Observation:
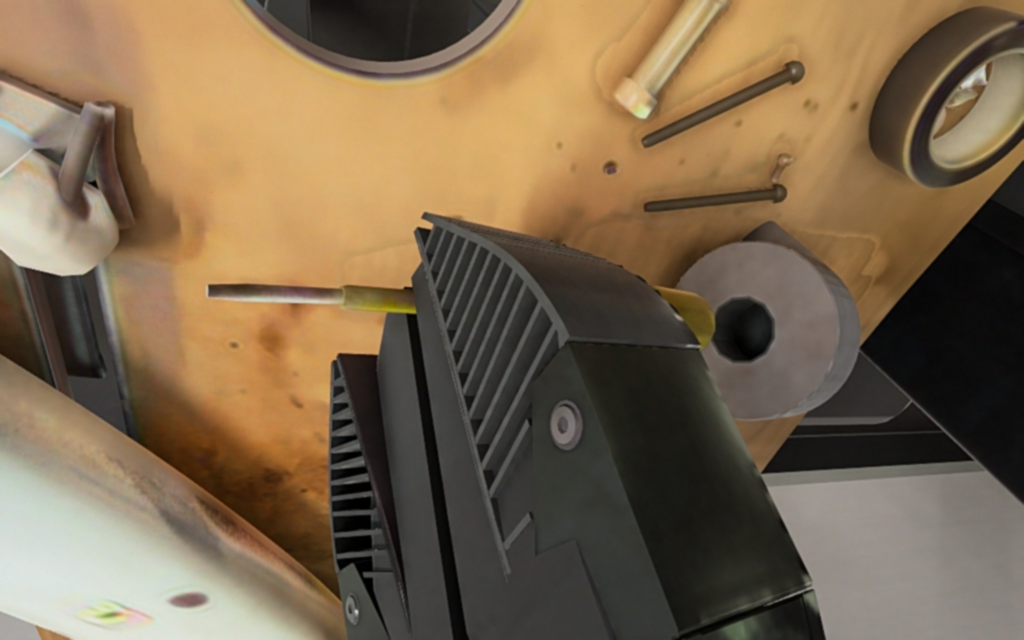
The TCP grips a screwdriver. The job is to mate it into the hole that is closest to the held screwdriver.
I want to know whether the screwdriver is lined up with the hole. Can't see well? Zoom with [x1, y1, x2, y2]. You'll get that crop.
[650, 180, 890, 420]
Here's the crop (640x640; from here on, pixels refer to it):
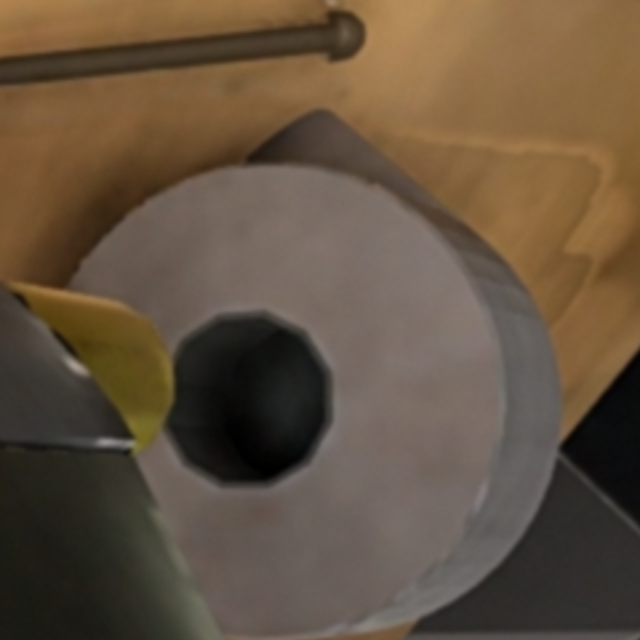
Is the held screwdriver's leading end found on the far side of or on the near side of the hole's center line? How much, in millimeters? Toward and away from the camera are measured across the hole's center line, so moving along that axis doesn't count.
Near side, 4.4 mm
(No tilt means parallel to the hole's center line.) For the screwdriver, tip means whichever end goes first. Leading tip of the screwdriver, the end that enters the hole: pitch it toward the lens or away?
Away
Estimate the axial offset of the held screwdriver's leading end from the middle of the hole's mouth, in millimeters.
41.9 mm
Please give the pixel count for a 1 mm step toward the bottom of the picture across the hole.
7.8
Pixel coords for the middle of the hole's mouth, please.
(243, 399)
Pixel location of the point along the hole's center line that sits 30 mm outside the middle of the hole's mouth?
(126, 385)
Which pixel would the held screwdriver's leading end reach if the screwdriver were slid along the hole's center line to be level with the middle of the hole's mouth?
(276, 404)
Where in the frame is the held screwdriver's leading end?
(108, 384)
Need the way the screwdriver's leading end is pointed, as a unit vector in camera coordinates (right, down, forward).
[0.79, 0.05, 0.61]
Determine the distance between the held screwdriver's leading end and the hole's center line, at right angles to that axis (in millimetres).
4.4 mm
